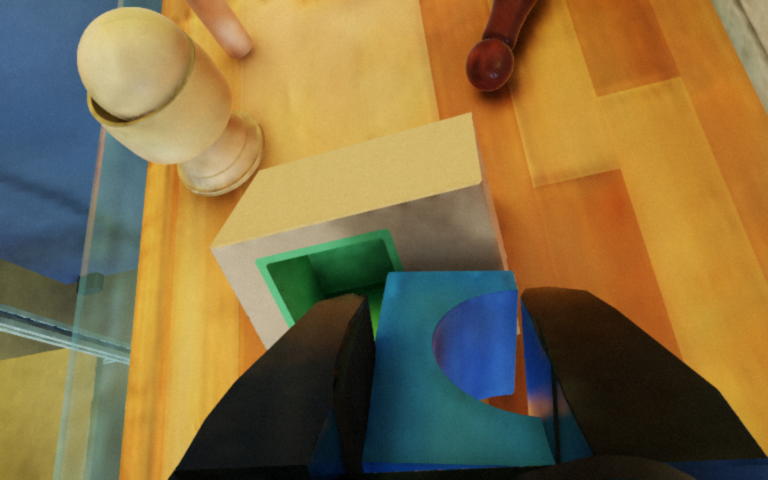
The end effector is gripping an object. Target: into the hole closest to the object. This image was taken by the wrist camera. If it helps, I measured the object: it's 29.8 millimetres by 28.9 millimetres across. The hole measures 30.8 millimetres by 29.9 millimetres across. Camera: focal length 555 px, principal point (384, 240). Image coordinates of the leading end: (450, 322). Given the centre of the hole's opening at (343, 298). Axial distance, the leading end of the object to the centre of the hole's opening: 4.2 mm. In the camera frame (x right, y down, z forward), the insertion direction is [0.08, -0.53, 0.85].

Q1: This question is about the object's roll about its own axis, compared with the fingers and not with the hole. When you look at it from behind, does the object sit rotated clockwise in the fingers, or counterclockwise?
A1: clockwise
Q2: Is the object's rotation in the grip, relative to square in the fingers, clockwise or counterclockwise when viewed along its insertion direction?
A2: Clockwise
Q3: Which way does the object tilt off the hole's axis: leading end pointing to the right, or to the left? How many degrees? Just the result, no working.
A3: Right, 1.3°
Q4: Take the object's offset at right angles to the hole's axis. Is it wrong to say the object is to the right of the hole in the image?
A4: No
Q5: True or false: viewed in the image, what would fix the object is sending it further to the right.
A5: False
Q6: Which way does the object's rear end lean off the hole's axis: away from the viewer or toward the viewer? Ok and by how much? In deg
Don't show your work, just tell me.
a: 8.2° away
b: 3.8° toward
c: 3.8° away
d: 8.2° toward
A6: d
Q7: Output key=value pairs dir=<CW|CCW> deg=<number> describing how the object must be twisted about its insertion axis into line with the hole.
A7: dir=CCW deg=13.6
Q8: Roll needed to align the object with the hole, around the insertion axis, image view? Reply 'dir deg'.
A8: ccw 13.6
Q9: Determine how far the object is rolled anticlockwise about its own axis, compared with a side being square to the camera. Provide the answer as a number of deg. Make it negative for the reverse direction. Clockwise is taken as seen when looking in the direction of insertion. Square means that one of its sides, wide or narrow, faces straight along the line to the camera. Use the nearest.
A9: -0.6
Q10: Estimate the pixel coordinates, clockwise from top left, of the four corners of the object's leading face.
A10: (387, 270), (513, 268), (510, 370), (393, 369)
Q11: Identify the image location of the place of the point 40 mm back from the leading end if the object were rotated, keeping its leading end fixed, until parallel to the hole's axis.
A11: (454, 461)
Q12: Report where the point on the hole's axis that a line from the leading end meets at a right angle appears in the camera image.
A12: (340, 309)
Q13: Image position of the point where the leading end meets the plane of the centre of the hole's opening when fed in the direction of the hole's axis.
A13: (450, 311)
